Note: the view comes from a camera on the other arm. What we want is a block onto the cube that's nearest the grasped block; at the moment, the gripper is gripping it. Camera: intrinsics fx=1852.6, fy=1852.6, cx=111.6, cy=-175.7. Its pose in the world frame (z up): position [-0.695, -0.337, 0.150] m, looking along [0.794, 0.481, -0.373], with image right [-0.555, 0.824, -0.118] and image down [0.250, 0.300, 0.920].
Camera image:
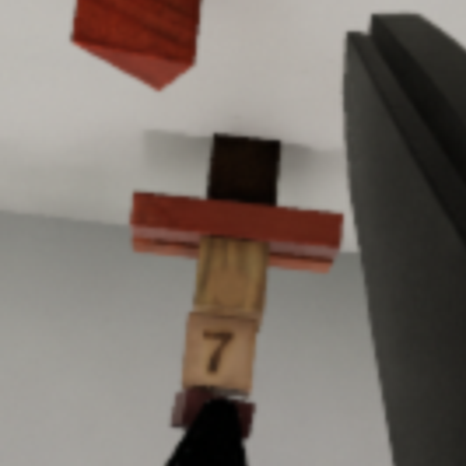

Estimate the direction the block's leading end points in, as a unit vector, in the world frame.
[-0.05, 0.07, -1.00]

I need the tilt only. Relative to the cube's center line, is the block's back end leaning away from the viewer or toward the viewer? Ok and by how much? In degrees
0 degrees

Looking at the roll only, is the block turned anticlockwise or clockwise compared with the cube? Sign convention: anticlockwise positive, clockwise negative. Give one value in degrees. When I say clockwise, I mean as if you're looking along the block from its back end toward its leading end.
-11

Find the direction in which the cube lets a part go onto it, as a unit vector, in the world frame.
[0.00, 0.00, -1.00]

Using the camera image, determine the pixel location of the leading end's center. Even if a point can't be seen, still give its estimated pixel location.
x=215, y=397

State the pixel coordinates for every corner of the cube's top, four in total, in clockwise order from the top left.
x=180, y=383, x=251, y=392, x=250, y=398, x=181, y=390

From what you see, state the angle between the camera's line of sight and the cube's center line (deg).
85

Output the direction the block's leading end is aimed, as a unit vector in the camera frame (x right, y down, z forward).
[0.20, -0.91, 0.36]

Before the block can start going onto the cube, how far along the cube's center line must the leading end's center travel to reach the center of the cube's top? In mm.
2.4 mm

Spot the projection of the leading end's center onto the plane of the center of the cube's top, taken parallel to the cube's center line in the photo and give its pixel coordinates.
x=215, y=391

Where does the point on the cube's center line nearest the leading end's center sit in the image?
x=215, y=397
